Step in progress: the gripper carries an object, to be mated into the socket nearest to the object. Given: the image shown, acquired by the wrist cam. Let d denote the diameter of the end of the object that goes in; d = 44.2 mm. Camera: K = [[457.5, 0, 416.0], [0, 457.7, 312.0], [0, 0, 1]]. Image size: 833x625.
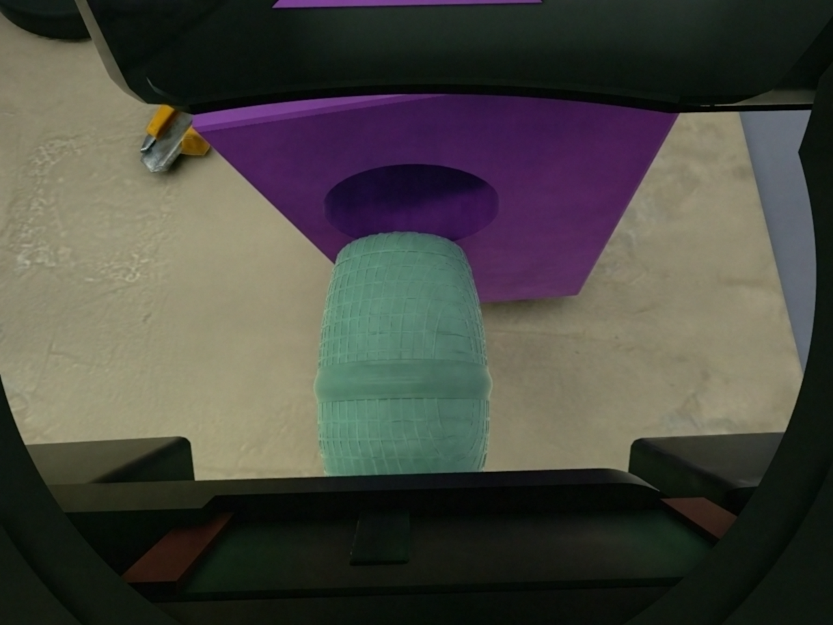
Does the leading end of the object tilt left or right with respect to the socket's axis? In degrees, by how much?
0 degrees
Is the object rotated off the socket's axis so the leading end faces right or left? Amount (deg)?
0 degrees
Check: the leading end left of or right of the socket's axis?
Left
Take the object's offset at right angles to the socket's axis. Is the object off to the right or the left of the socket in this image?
The left
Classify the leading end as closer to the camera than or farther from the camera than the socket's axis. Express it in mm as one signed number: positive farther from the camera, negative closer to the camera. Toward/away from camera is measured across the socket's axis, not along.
6
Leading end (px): [401, 251]
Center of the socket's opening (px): [411, 213]
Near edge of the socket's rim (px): [411, 163]
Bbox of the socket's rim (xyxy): [322, 163, 500, 246]
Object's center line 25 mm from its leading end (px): [402, 338]
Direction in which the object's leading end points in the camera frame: [-0.02, -0.97, 0.24]
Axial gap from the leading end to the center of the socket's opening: 9 mm
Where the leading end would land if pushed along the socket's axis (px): [401, 223]
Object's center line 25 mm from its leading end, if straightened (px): [403, 338]
